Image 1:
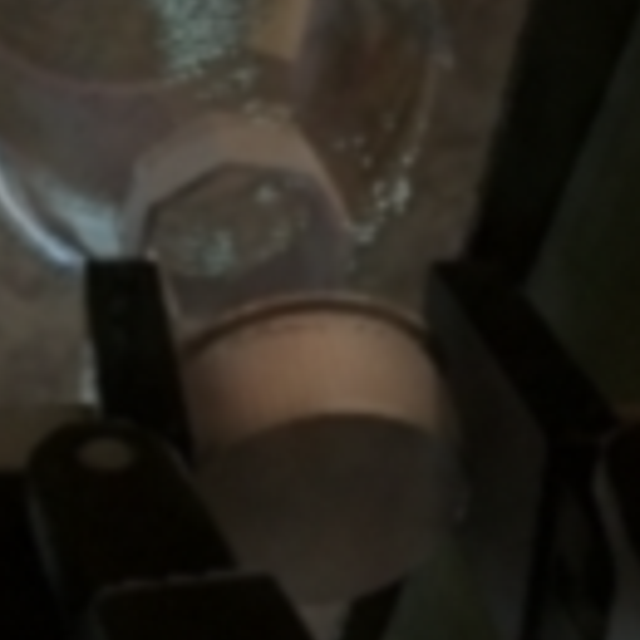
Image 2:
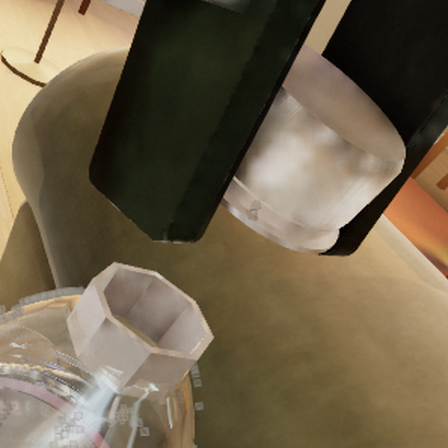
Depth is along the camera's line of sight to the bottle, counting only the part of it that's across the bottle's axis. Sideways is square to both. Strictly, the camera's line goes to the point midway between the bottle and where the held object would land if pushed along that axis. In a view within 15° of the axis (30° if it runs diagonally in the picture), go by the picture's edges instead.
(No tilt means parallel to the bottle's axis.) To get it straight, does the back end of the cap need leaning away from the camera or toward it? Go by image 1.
Toward the camera
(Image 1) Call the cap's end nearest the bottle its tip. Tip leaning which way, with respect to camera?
Toward the camera.
